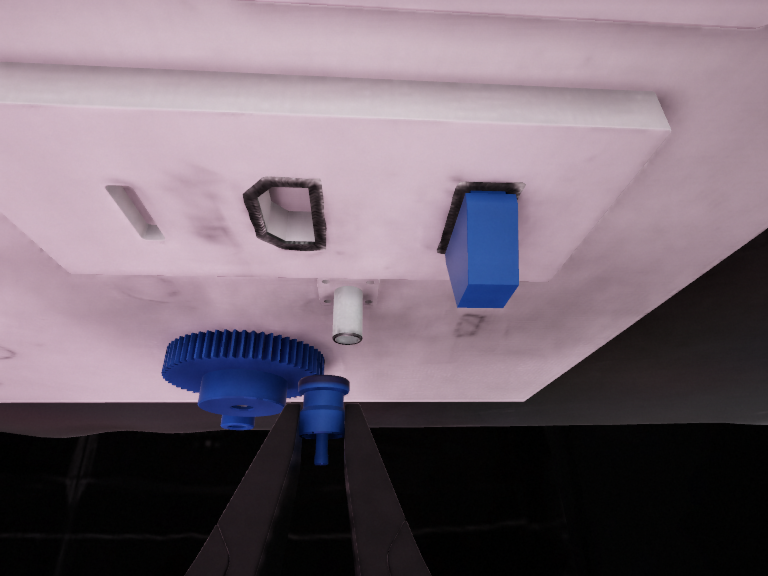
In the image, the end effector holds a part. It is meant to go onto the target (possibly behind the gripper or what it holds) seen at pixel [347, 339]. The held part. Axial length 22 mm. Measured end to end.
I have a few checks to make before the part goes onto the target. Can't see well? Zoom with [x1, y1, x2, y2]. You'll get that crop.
[240, 280, 480, 520]
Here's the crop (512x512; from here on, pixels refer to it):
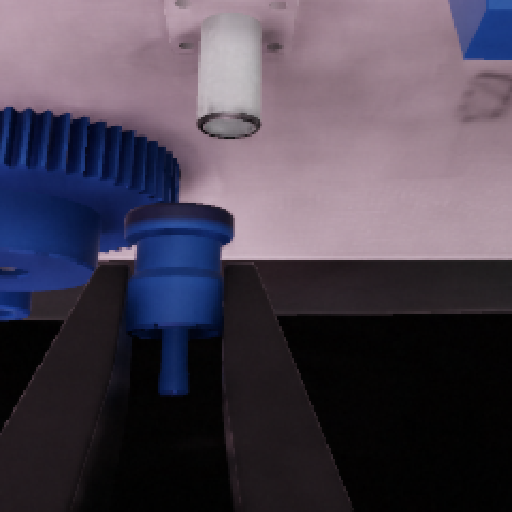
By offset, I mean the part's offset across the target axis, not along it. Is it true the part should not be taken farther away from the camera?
Yes
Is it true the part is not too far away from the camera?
No
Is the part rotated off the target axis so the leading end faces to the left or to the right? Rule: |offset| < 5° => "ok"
ok
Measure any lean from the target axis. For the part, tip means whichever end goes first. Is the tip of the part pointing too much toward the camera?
Yes
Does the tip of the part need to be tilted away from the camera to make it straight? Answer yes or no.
yes
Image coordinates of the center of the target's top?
[229, 127]
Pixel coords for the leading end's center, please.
[179, 215]
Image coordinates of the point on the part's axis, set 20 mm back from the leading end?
[173, 375]
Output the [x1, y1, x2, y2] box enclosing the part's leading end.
[125, 201, 234, 227]
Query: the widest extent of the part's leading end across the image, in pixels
109 px
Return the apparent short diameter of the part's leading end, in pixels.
26 px
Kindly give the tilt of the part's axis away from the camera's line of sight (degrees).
76°
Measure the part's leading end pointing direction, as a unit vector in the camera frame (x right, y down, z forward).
[-0.02, -0.90, 0.43]
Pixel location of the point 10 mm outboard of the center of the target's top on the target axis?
[227, 203]
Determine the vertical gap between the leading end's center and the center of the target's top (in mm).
9 mm
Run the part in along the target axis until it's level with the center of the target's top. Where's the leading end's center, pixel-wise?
[183, 149]
